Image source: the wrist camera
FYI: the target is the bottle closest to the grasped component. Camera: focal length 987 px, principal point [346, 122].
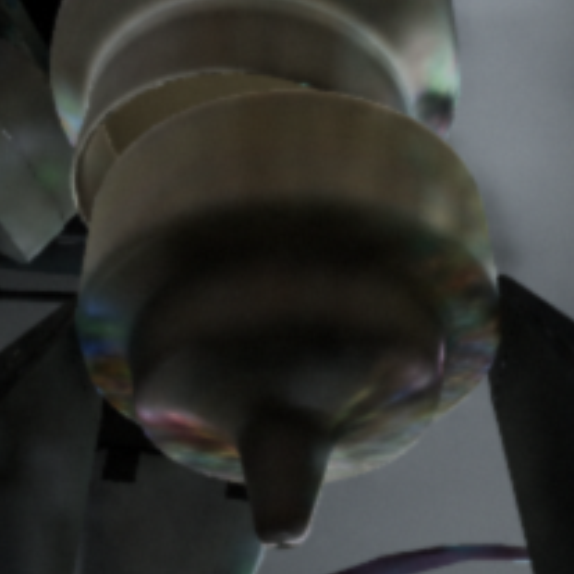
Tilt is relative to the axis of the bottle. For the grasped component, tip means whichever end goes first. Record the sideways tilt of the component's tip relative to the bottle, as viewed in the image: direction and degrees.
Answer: Left, 3°
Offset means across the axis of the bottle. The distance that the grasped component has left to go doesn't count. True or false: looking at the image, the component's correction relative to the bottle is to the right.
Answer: False
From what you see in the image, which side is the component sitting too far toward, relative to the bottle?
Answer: The right
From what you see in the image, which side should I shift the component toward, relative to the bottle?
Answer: The left
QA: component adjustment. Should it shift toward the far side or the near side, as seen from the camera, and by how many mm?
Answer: Near side, 2 mm
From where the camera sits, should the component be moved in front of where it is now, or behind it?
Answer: in front
